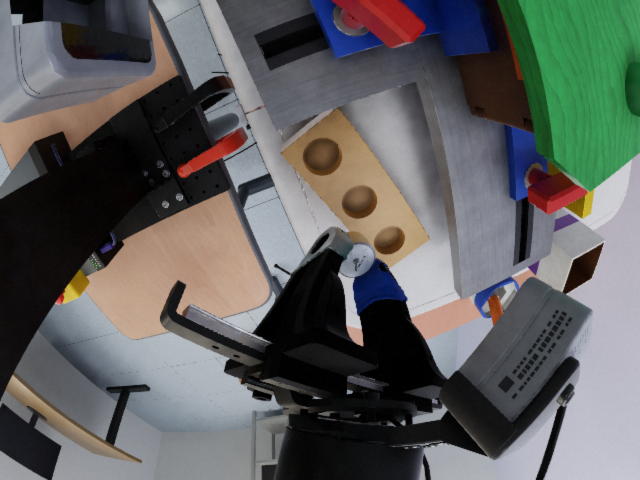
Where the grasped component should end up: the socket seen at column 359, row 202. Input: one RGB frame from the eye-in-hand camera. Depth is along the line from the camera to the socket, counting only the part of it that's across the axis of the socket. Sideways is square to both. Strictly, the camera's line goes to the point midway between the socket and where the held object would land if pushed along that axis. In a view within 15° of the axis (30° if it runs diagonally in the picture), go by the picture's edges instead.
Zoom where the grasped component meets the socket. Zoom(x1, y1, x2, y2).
zoom(270, 150, 400, 280)
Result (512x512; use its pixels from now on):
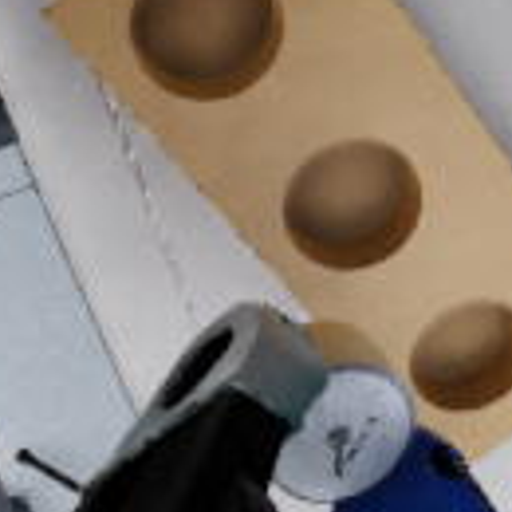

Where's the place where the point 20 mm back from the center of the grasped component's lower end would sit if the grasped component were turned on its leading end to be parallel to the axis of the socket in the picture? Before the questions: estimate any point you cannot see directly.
x=338, y=462

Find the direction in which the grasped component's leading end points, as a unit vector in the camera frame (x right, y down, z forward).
[-0.19, -0.46, 0.87]

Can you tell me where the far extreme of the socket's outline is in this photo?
x=378, y=263

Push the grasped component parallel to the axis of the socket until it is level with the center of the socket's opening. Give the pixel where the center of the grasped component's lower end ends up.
x=279, y=292

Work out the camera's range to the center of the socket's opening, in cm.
19.8 cm

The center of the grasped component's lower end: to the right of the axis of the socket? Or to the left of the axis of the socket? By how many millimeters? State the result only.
left, 18.9 mm

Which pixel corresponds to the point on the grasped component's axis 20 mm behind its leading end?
x=350, y=456

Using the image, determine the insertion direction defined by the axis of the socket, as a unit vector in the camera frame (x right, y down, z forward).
[-0.10, -0.50, 0.86]

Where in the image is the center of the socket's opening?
x=353, y=206

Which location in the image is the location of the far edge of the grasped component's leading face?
x=339, y=443

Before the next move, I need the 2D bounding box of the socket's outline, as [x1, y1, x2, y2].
[283, 138, 422, 270]

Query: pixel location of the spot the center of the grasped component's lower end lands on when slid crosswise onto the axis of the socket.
x=401, y=290

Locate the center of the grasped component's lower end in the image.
x=312, y=388

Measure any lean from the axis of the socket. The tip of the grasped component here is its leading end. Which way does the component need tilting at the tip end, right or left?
Right

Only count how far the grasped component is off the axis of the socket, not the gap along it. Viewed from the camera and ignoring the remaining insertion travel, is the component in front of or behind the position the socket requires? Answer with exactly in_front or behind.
behind

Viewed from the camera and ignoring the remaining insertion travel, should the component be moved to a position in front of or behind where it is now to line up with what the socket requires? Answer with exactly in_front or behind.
in_front
